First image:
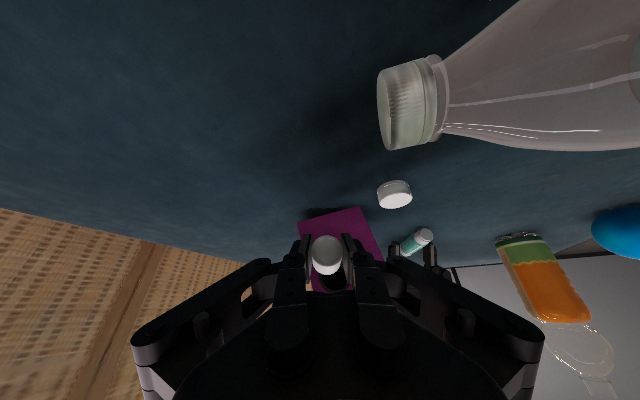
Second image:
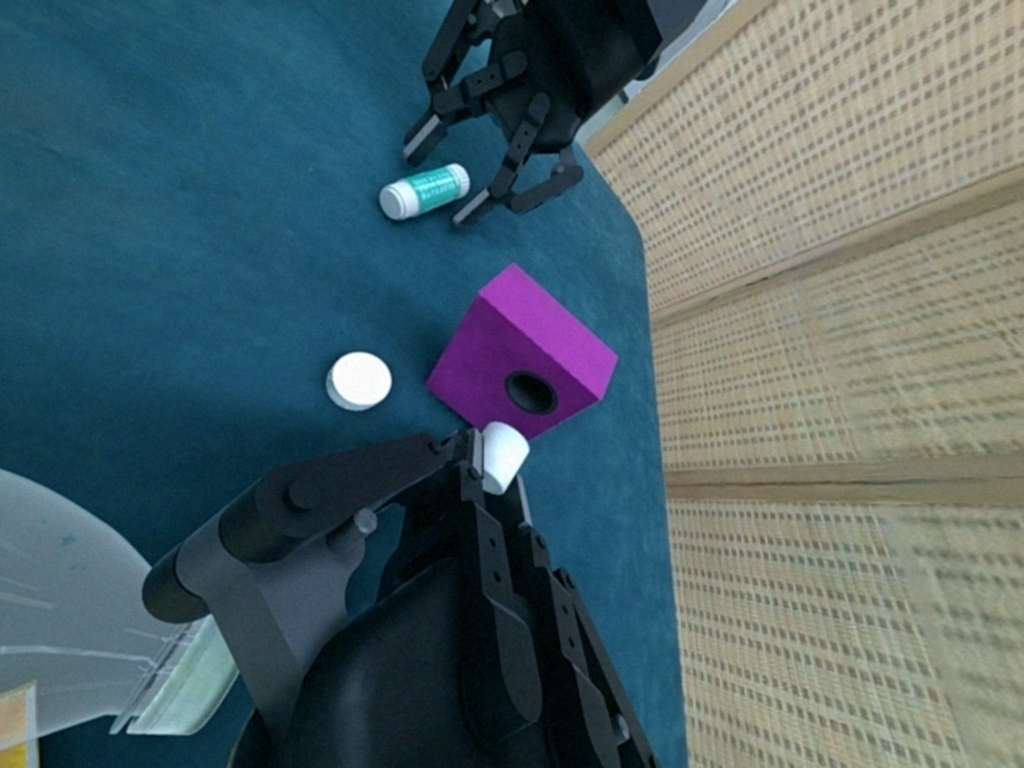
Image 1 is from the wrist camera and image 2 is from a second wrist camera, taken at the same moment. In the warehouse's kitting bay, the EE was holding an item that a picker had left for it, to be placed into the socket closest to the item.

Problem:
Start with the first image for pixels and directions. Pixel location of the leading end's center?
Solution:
(326, 259)

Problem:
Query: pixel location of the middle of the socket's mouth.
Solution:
(335, 275)

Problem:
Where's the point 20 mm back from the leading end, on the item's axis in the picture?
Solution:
(326, 252)

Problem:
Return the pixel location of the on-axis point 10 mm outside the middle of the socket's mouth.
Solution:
(335, 273)

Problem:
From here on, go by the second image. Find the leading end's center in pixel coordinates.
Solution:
(507, 439)

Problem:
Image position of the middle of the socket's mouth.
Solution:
(530, 394)

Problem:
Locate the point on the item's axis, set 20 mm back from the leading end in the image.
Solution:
(486, 470)

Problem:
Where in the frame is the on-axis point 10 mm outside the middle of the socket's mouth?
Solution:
(522, 406)

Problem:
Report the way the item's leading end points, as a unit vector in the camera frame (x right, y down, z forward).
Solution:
[0.50, -0.64, 0.59]

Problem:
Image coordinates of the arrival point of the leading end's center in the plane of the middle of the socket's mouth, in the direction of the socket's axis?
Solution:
(526, 408)

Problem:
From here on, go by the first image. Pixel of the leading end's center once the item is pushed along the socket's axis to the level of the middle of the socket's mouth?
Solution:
(326, 265)

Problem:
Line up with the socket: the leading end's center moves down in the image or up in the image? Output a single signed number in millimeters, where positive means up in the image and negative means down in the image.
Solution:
-10

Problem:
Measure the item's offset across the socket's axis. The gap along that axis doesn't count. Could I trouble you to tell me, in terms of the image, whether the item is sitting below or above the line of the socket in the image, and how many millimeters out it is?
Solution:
Above, 10 mm

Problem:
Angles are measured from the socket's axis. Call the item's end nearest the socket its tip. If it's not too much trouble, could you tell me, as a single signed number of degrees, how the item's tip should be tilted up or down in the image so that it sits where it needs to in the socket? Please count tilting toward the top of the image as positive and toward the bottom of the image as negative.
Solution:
+5°

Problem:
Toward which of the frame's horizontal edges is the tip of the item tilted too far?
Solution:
Toward the bottom edge
